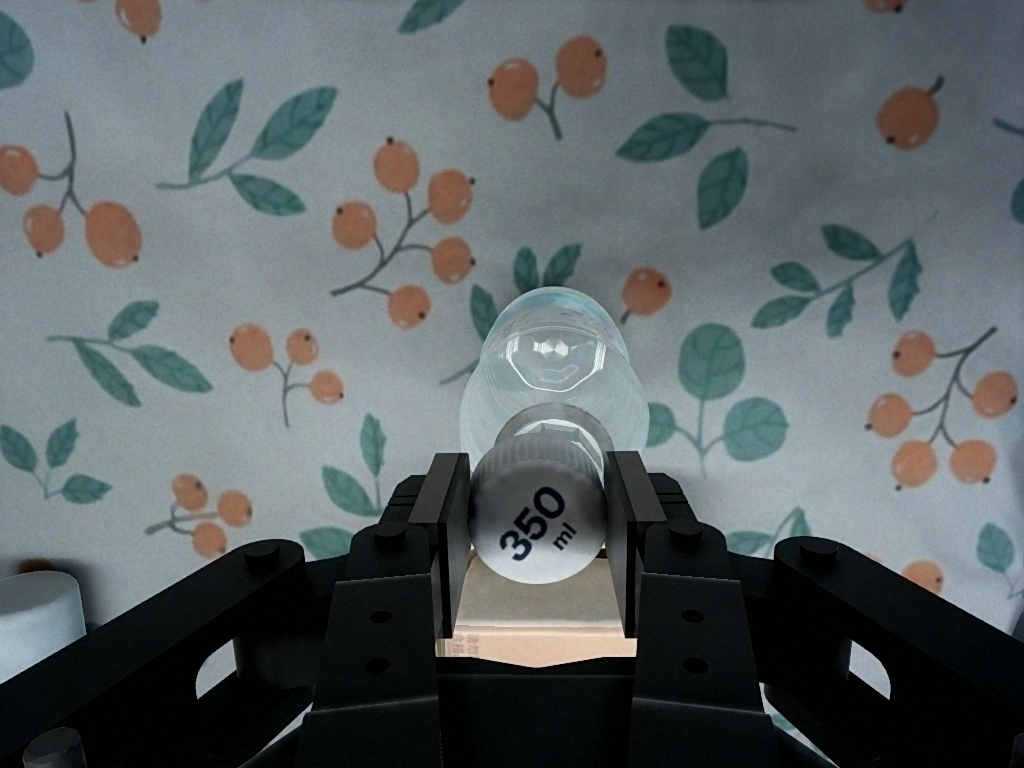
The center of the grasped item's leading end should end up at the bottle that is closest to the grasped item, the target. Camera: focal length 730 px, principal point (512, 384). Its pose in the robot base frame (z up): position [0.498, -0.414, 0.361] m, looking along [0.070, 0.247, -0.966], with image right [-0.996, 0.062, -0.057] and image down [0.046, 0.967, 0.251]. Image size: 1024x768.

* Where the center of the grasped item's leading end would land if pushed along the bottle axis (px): (536, 471)
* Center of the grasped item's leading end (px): (535, 493)
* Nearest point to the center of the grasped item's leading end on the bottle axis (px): (553, 505)
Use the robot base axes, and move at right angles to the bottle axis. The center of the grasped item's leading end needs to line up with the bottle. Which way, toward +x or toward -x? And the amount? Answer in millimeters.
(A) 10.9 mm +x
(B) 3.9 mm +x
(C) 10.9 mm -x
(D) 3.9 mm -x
D
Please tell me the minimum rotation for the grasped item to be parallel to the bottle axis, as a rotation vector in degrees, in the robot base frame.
[5, 4, 0]
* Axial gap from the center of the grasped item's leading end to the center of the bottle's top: 13.1 mm
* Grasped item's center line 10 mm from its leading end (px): (537, 515)
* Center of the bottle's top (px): (553, 483)
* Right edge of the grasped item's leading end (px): (600, 493)
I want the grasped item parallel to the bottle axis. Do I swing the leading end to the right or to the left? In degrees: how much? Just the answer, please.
Right, 5°
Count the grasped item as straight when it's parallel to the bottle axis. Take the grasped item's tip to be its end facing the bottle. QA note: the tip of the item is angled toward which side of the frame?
Left
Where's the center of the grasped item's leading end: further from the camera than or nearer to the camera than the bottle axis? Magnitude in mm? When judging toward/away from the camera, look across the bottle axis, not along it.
Nearer, 2.9 mm
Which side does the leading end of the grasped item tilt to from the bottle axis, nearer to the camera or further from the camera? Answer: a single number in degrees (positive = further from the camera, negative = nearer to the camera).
-4
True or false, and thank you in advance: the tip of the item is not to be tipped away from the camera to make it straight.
False
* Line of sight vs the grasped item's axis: 28°
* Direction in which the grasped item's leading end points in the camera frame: [-0.02, -0.32, 0.95]
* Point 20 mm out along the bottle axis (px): (553, 519)
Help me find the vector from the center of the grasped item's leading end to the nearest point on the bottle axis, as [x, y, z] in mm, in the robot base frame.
[-3.9, 3.3, 0.0]
